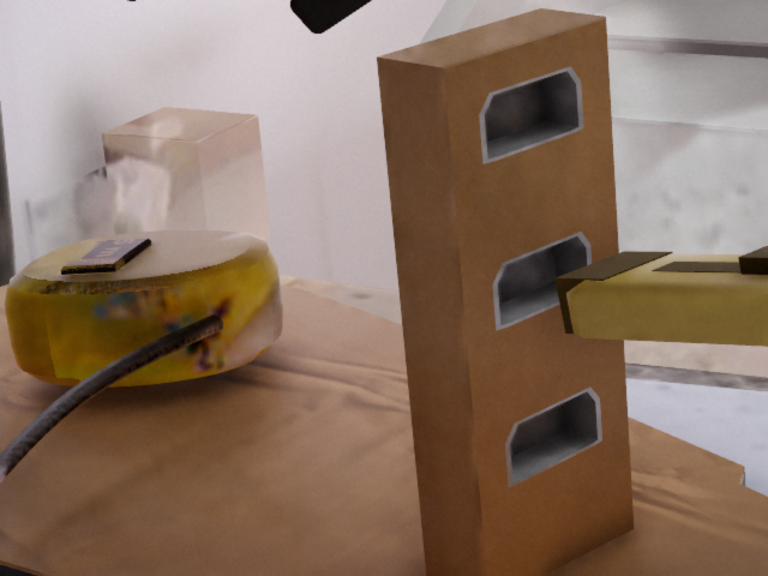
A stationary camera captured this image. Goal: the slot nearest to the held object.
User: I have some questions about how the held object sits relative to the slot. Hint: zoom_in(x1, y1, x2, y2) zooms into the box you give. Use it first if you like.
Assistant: zoom_in(408, 80, 768, 440)
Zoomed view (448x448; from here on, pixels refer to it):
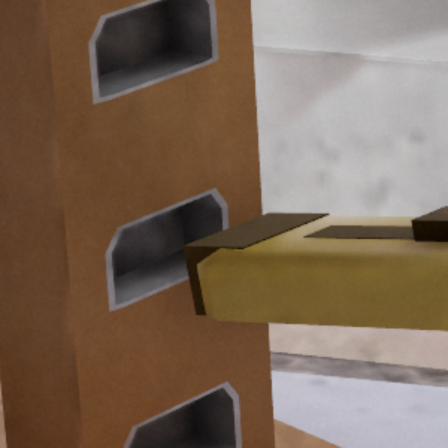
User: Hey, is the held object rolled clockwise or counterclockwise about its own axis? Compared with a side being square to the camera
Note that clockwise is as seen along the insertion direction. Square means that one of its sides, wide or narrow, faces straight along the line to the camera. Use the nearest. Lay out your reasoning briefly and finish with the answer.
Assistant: Across its leading end, its midline runs from [226, 229] to [239, 297]
Square to the camera, that would run from [233, 227] to [231, 298]
So it's rolled about 17° counterclockwise
So: counterclockwise
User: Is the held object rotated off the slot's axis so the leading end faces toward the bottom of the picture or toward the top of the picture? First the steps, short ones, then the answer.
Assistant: Leading end at [232, 263]
30 mm back along its center line: [361, 267]
If it were straight, that would be at [366, 298]
The difference has a component of 29.3 px toward the top of the picture
At about 5.99 px/mm, that's 29.3 / 5.99 = 4.9 mm
Its rear end leans asin(4.9 / 30) = 9° that way, so its leading end points toward the bottom of the picture
So: down
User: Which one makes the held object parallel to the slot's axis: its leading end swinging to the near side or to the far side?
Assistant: near side
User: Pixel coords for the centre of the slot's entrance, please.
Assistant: [168, 247]
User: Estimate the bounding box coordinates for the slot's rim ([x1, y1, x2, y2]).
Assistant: [112, 194, 224, 305]
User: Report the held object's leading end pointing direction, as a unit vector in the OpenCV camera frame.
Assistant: [-0.63, -0.02, 0.78]
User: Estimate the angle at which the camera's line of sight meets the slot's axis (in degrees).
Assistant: 48 deg
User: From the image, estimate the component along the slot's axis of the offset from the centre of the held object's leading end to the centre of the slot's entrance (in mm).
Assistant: 15.1 mm
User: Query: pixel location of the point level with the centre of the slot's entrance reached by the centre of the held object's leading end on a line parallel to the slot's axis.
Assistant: [170, 246]
